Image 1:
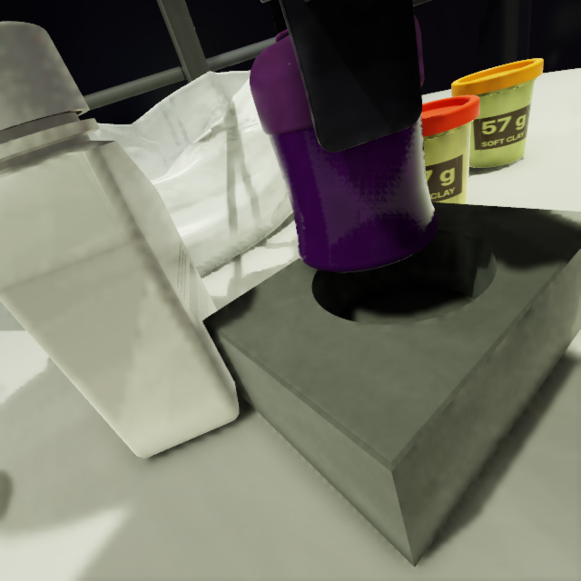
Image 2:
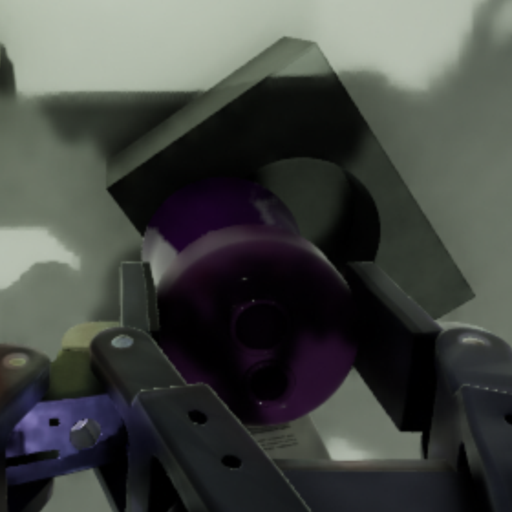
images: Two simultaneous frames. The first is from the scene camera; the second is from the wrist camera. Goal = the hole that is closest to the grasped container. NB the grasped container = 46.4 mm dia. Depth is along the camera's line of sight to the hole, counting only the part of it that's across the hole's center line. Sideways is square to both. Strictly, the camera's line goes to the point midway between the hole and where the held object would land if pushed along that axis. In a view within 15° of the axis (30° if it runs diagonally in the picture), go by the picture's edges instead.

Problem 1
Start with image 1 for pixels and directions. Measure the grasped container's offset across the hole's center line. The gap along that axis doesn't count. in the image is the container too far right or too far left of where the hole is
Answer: too far left
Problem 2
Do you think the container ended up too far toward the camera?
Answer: No
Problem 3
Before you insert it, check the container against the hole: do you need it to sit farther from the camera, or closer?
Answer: Closer
